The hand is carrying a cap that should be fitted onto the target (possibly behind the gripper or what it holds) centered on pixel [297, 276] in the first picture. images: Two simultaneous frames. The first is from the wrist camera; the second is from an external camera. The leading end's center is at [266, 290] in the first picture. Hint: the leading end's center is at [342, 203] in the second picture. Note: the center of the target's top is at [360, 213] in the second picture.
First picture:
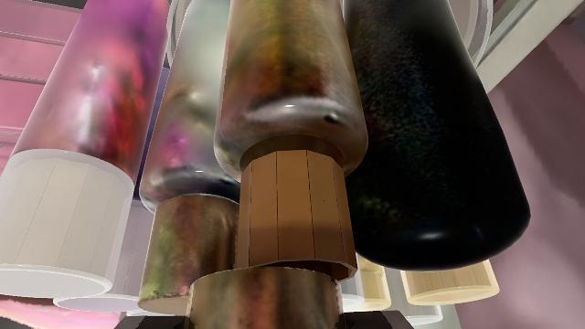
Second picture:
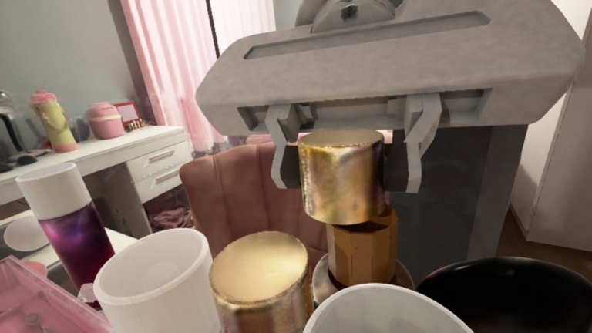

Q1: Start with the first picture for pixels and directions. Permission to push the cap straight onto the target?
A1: No. Swing the cap's rear end 3° farther from the camera, pivoting on its leading end. Move the cap 9 mm right and 2 mm farther from the camera. Then push it straight on.

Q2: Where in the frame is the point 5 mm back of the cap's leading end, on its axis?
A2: [266, 309]

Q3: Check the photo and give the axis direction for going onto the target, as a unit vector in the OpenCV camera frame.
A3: [-0.05, -0.84, 0.54]

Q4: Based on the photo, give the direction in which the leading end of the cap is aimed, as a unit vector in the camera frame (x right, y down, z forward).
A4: [-0.03, -0.81, 0.58]

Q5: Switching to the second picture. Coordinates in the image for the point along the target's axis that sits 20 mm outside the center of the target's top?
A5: [360, 176]

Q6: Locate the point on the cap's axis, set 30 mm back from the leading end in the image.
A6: [340, 145]

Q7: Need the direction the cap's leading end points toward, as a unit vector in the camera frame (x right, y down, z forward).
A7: [0.10, 0.94, 0.32]

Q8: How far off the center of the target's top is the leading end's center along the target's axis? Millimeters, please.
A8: 4 mm

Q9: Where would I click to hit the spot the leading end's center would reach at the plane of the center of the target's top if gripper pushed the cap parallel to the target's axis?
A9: [343, 209]

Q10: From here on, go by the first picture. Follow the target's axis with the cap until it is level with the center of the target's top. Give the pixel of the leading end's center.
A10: [266, 276]

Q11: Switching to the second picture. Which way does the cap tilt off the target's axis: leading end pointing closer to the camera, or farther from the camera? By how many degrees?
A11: closer, 3°

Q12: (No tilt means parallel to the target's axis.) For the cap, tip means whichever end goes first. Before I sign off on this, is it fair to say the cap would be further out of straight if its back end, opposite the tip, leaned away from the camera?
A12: Yes
